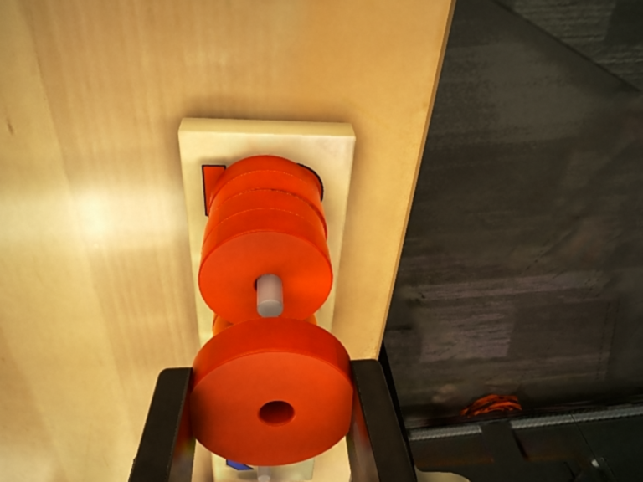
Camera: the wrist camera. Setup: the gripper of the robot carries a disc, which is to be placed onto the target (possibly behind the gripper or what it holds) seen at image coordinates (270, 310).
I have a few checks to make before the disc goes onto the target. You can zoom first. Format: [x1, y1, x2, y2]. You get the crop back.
[120, 202, 400, 482]
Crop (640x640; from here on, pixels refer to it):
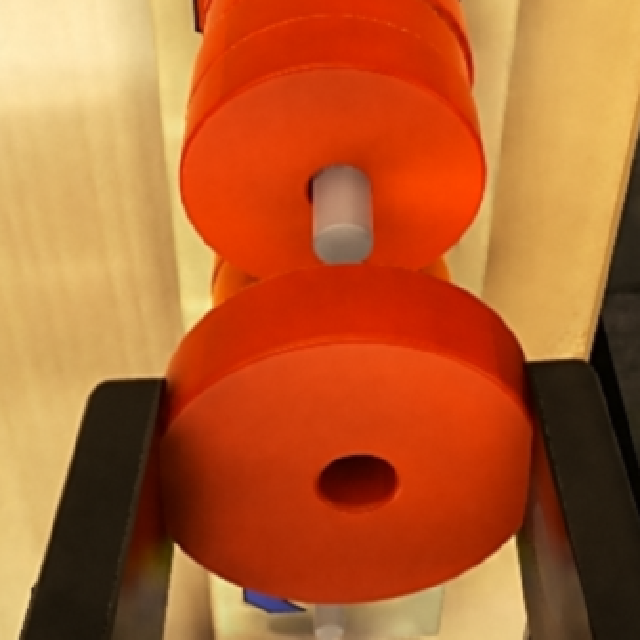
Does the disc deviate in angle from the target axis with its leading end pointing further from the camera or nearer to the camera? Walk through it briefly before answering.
If it were straight, the disc would be seen about 52° from end-on
It's seen about 47° from end-on
Its rear end leans 52 - 47 = 5° nearer to the camera, so its leading end points further from the camera
So: further
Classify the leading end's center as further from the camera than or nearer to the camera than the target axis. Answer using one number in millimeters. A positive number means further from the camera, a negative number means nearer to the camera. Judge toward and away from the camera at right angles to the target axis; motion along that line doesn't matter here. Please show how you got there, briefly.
Leading end at (349, 401), target at (343, 248)
Gap along the axis ≈ 19.7 mm
Pushed straight on, it lands at (346, 260)
Its miss has a component of 12.8 px further from the camera
Scale that way ≈ 6.24 px/mm
Offset = 12.8 / 6.24 = 2.1 mm
So: 2.1
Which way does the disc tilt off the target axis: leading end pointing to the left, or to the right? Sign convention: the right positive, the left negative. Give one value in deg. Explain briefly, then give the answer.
Leading end at (349, 401)
10 mm back along its center line: (350, 482)
If it were straight, that would be at (351, 488)
The difference has a component of 1.0 px to the left
At about 10.73 px/mm, that's 1.0 / 10.73 = 0.1 mm
Its rear end leans asin(0.1 / 10) = 1° that way, so its leading end points to the right
So: 1
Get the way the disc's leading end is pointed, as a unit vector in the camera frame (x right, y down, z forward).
[-0.09, -0.52, 0.85]
